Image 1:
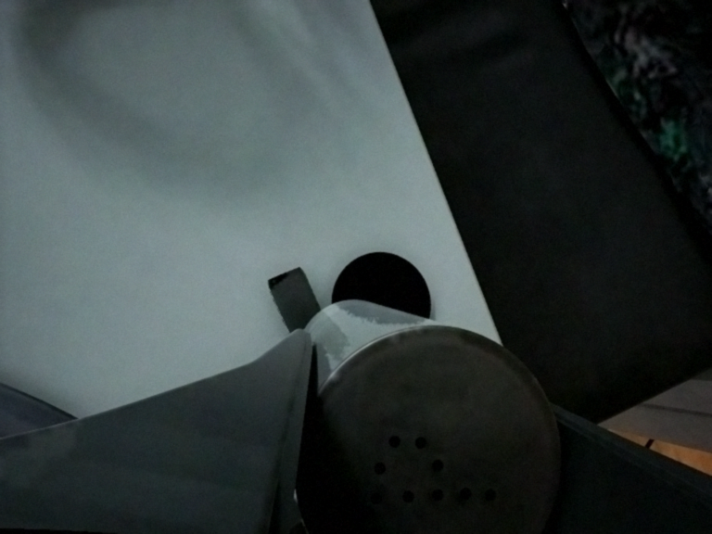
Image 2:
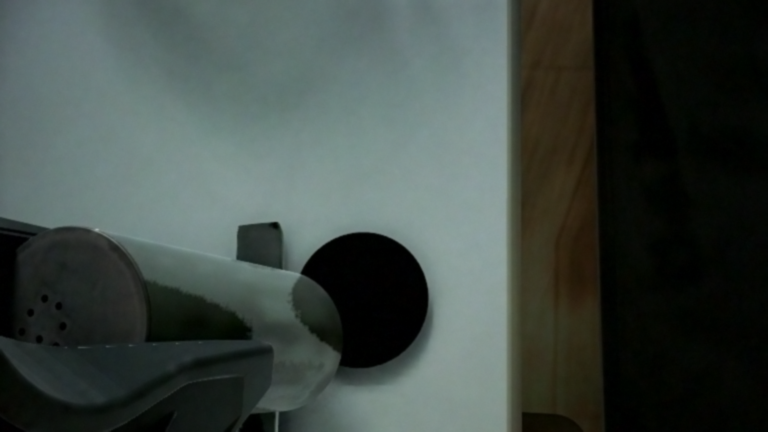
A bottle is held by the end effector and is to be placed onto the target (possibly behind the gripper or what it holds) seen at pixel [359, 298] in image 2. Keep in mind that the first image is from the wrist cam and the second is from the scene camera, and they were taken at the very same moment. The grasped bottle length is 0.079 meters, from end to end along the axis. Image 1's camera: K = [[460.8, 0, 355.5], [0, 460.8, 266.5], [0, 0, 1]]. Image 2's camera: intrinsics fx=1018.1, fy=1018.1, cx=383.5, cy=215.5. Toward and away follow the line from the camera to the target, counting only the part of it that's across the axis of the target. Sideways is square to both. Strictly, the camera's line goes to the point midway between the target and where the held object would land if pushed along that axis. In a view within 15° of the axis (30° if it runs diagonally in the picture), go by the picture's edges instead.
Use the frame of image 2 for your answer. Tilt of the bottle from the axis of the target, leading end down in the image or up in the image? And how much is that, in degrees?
9 deg up

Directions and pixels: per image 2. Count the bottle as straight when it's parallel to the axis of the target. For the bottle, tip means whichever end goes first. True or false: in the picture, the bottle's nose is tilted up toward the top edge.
True

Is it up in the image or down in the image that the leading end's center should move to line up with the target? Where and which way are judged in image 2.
up

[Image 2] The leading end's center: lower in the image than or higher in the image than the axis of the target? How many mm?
17.6 mm lower

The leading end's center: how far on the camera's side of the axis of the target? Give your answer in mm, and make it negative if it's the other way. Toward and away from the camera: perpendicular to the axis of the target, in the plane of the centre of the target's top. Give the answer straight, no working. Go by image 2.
-9.7

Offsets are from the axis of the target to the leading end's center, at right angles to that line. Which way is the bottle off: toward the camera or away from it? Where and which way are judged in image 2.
Away from the camera, 9.7 mm.

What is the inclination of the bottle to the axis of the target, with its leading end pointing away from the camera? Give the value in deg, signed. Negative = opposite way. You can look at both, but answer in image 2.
-6

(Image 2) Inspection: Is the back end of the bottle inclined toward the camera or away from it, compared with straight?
The back end is inclined 6° away from the camera.
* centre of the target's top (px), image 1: x=382, y=302
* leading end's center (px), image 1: x=353, y=356
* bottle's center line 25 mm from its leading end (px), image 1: x=366, y=373
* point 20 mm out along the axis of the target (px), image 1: x=404, y=296
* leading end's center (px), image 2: x=278, y=340
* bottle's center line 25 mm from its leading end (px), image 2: x=225, y=336
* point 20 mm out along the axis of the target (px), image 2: x=340, y=284
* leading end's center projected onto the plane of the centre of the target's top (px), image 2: x=289, y=345
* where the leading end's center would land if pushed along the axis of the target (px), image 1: x=346, y=355

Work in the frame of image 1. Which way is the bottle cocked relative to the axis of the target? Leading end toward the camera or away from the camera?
away

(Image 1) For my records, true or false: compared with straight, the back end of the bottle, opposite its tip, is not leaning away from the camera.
True
